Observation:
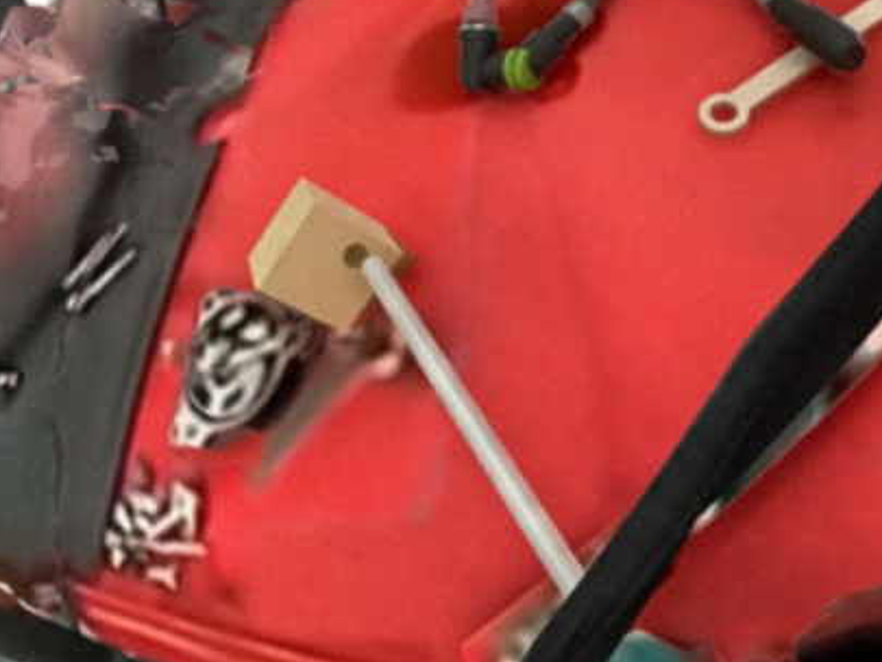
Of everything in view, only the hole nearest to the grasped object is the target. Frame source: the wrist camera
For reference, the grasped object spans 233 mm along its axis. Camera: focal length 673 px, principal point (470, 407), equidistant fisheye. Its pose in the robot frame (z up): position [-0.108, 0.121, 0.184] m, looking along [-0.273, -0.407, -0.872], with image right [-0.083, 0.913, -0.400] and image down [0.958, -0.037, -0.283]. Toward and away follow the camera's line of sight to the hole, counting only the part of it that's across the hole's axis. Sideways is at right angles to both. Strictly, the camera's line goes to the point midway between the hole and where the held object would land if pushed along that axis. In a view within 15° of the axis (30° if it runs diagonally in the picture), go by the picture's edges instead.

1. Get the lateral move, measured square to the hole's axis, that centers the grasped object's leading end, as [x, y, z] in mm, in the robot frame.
[1.7, -2.3, 0.5]
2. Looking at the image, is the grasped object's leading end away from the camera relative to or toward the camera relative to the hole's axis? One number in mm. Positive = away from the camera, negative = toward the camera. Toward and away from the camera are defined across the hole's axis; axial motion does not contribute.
-0.1
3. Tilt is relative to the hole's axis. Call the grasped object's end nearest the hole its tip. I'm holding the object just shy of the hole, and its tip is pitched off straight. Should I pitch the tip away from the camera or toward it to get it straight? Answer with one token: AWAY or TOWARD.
AWAY
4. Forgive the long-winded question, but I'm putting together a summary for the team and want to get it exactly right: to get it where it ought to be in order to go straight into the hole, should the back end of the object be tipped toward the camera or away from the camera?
Toward
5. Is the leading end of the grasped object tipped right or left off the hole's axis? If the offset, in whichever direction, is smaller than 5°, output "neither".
neither
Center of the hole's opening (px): (355, 255)
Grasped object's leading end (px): (370, 263)
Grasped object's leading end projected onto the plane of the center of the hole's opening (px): (363, 251)
